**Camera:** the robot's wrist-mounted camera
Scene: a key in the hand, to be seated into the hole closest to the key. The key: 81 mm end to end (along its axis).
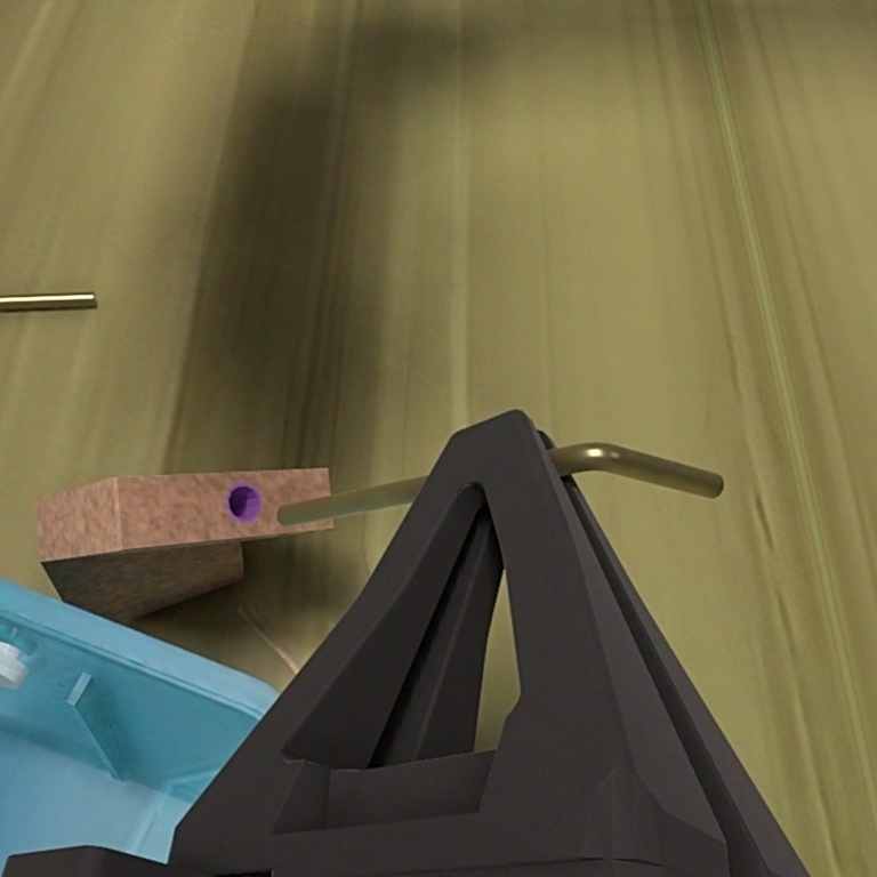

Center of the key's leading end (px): (285, 515)
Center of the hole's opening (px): (243, 502)
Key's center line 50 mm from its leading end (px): (487, 476)
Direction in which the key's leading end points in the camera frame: [-0.78, 0.18, 0.60]
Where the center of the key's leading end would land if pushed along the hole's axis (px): (248, 521)
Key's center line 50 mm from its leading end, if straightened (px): (458, 488)
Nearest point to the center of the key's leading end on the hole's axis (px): (280, 495)
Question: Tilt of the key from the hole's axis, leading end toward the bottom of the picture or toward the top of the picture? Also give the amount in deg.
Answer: Down, 1.1 deg
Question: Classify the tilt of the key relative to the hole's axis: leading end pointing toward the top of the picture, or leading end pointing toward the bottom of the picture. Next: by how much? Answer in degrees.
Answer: Down, 1.1 deg
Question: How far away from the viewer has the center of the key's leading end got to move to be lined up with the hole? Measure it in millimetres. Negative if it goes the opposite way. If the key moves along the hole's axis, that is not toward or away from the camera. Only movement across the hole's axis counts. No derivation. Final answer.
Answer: 0
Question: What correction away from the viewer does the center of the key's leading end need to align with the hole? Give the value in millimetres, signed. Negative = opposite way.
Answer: 0
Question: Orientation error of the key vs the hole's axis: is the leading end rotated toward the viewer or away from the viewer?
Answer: Toward
